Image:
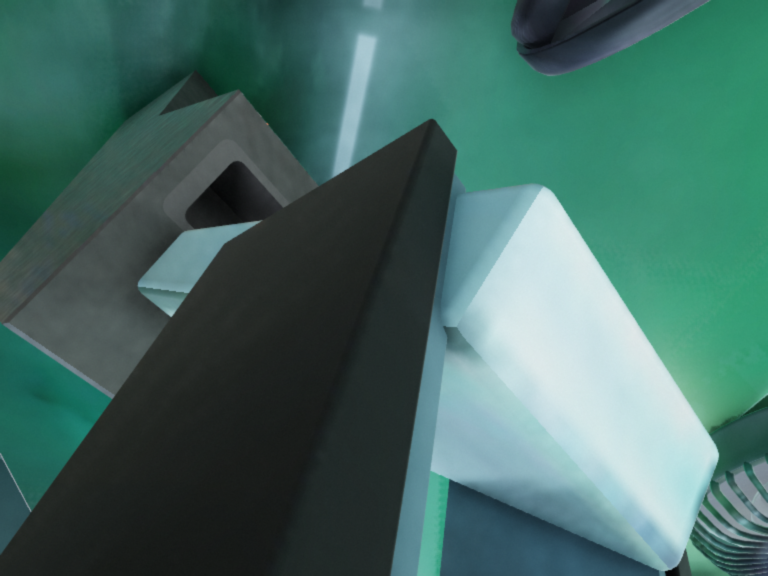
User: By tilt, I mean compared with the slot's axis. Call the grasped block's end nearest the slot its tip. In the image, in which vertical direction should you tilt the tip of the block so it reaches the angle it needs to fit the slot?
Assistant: Up

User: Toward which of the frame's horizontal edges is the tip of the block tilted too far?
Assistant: Toward the bottom edge

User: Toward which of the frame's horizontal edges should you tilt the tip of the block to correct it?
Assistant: Toward the top edge

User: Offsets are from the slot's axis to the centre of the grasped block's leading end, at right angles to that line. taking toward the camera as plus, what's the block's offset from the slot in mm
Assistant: +7.8 mm

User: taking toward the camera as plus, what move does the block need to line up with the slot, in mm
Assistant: -7.8 mm

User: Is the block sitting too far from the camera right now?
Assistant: No

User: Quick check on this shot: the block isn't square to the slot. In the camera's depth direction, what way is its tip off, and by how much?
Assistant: Away from the camera, 3°

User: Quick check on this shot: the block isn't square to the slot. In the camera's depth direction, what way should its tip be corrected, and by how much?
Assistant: Toward the camera, 3°

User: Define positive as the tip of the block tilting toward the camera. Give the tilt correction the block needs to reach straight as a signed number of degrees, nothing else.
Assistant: 3

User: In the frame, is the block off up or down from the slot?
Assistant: down
